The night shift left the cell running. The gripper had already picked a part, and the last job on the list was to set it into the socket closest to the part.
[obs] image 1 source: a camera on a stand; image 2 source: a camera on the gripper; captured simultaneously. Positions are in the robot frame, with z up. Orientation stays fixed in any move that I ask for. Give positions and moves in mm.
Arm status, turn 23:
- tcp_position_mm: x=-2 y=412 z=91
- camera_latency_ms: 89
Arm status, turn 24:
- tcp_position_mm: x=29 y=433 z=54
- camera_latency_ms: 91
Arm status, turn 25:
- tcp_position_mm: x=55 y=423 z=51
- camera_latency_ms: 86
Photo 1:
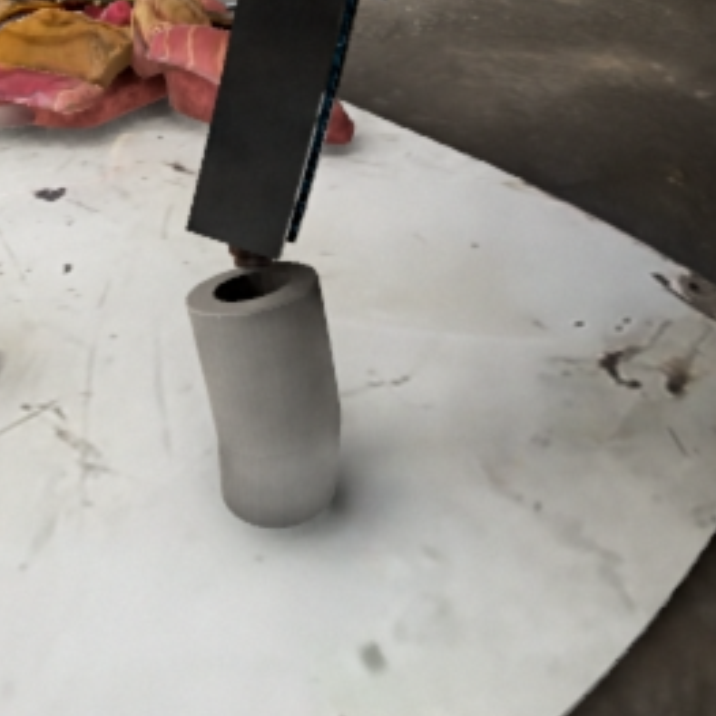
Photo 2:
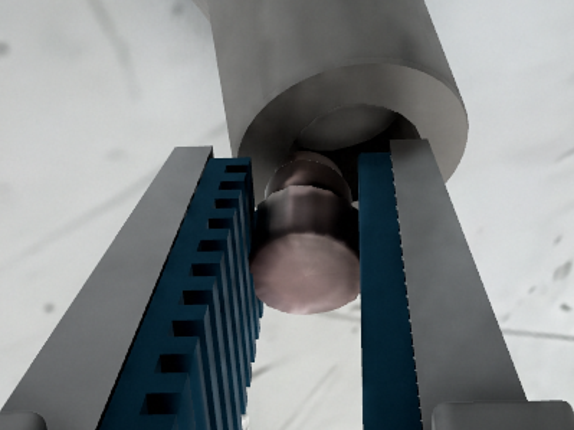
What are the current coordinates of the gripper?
x=55 y=423 z=51
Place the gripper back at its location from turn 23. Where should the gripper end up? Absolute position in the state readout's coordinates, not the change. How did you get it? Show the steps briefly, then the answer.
Now at x=55 y=423 z=51
Move by x=-57 y=-11 z=40
x: 55 - 57 = -2
y: 423 - 11 = 412
z: 51 + 40 = 91
=> x=-2 y=412 z=91
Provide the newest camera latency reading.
86 ms
